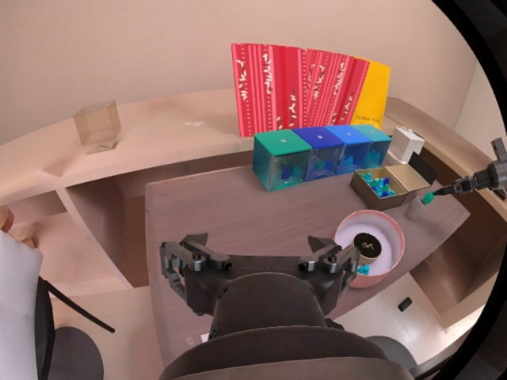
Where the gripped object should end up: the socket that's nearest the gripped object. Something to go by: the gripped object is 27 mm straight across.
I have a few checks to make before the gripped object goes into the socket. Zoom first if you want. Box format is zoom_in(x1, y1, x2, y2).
zoom_in(380, 170, 480, 270)
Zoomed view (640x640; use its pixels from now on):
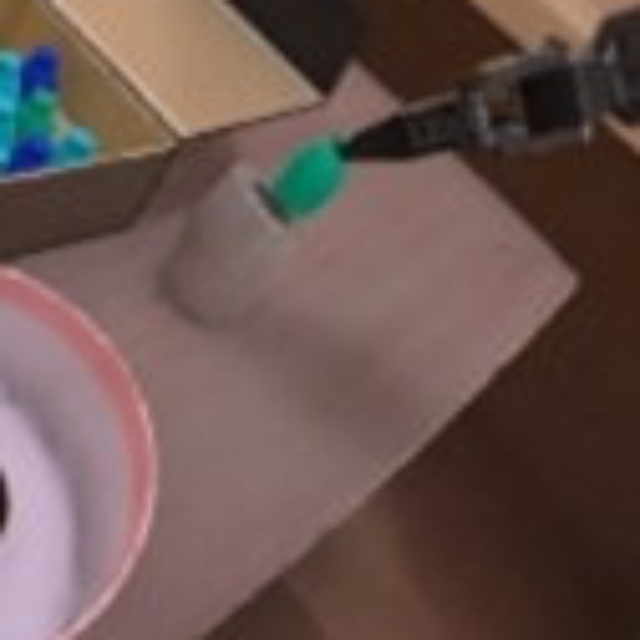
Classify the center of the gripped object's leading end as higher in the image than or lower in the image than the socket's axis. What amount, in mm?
Unclear from this view: somewhere between 0 mm and 10 mm lower. A closer look or another angle would help.
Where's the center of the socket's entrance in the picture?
(272, 202)
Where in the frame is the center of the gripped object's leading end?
(287, 200)
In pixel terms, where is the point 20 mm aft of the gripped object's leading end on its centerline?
(317, 172)
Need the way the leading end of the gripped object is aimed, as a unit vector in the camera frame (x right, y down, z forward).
[-0.36, 0.65, 0.67]
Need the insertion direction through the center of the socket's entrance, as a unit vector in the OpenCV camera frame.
[-0.34, 0.68, 0.65]
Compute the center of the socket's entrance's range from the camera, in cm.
70.4 cm
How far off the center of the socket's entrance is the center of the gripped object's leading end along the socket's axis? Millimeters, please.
7 mm
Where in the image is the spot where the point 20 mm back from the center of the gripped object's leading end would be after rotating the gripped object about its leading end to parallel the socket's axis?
(316, 170)
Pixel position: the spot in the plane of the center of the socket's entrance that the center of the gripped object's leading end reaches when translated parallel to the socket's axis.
(278, 210)
